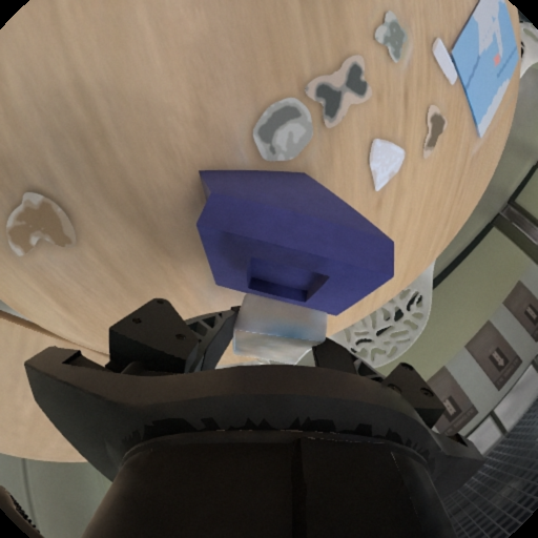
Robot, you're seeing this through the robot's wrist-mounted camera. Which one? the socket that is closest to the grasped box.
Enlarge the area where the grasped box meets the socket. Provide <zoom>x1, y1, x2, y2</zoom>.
<zoom>210, 230, 360, 380</zoom>
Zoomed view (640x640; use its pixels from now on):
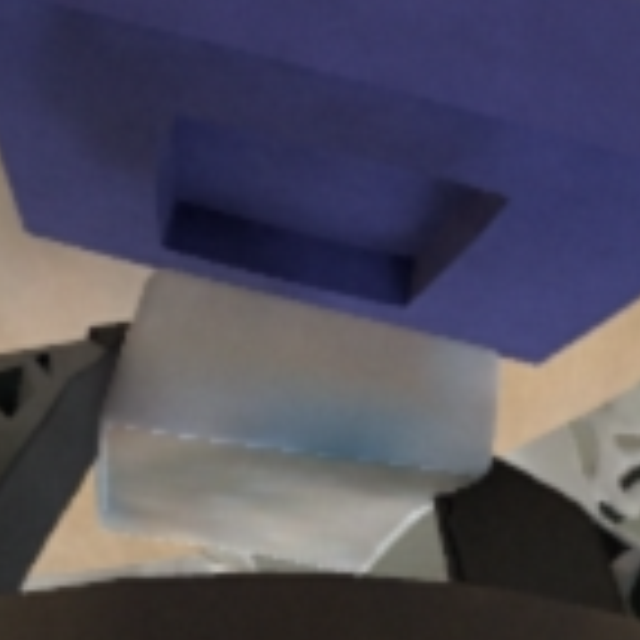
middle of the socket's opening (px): (306, 226)
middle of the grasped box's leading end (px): (289, 393)
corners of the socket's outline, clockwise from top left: (155, 103), (512, 197), (412, 313), (155, 246)
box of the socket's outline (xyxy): [155, 103, 512, 313]
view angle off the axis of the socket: 69°
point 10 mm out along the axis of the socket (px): (293, 280)
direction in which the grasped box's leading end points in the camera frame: [0.22, -0.77, 0.60]
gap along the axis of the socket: 29.7 mm
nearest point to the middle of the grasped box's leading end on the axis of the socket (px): (265, 390)
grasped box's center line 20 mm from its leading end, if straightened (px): (260, 512)
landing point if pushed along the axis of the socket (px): (329, 226)
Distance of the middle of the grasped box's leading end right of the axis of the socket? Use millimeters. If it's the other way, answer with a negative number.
3.9
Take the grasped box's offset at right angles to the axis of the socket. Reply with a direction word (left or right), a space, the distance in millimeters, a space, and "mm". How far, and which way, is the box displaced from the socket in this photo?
right 3.9 mm
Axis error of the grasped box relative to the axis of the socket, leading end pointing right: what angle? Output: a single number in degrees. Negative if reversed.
-1
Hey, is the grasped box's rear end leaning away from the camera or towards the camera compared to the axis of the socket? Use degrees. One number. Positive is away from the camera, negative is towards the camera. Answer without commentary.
-13
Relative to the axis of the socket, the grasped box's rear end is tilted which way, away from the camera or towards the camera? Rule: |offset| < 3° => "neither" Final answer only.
towards
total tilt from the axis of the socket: 14°
